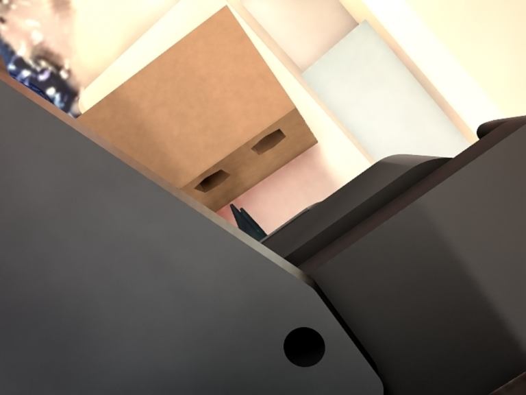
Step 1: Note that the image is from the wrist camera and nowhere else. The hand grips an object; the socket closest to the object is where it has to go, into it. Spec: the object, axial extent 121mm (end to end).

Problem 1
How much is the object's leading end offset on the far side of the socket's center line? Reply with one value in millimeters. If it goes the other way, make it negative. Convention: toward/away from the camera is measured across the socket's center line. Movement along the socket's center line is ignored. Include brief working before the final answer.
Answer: Leading end at (236, 206), socket at (212, 181)
Gap along the axis ≈ 12.1 mm
Pushed straight in, it lands at (217, 175)
Its miss has a component of 3.0 px to the near side
Scale that way ≈ 1.01 px/mm
Offset = 3.0 / 1.01 = 3.0 mm
So: -3.0
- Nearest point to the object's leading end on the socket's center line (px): (230, 212)
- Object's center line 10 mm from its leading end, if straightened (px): (251, 232)
